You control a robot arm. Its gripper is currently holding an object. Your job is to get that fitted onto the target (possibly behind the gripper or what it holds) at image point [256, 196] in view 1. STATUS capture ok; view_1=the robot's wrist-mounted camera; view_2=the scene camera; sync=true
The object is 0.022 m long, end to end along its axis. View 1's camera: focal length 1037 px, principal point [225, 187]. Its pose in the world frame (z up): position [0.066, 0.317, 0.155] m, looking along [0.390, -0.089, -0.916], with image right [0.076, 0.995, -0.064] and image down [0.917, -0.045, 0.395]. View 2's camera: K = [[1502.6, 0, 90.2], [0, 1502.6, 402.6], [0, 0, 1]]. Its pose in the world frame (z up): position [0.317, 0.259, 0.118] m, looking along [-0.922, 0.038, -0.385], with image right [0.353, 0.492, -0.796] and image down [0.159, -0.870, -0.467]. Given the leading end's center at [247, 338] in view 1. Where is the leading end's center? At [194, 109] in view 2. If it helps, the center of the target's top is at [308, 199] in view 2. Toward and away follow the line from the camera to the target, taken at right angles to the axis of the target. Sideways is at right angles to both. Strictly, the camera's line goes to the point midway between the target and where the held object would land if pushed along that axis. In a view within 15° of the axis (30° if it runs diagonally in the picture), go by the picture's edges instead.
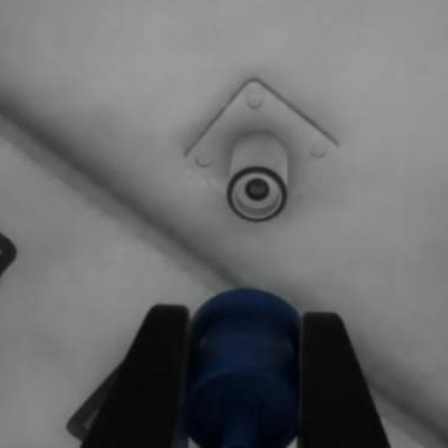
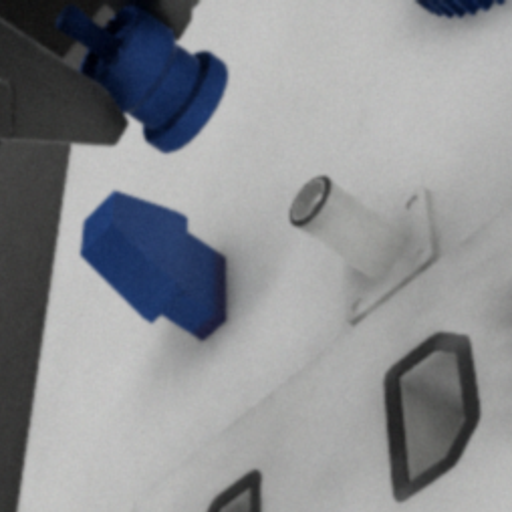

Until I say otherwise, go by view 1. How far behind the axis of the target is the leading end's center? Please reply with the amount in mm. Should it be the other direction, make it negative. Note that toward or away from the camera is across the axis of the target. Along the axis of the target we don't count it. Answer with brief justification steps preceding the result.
View 1: leading end at [247, 338], target at [256, 196]
View 2: leading end at [194, 109], target at [308, 199]
Let g be the gap along the axis, d the offset away from view 1's camera, and s the offset to the right in view 1
s ≈ 0.4 mm
In view 1 it looks 17.1 mm out along the axis: 0.4 g + 0.91 d = 17.1
In view 2 it looks 19.4 mm out along the axis: 0.9 g - 0.43 d + 0.04 s = 19.4
Solving: g = 25.2 mm, d = 7.7 mm
So: 7.7

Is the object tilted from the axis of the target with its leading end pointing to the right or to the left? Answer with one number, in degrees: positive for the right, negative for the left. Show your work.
Leading end at [247, 338]
20 mm back along its center line: [239, 444]
If it were straight, that would be at [238, 442]
The difference has a component of 1.3 px to the right
At about 9.79 px/mm, that's 1.3 / 9.79 = 0.1 mm
Its tail end leans asin(0.1 / 20) = 0° that way
So: 0

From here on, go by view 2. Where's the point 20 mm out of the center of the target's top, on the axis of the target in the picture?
[202, 125]

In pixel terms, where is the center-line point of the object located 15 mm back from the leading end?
[106, 45]

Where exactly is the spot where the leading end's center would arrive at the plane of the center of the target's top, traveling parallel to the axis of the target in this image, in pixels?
[331, 205]

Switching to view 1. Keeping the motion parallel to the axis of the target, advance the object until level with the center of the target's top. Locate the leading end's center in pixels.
[255, 245]

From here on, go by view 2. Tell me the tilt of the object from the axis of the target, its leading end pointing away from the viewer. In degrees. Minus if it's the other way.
1
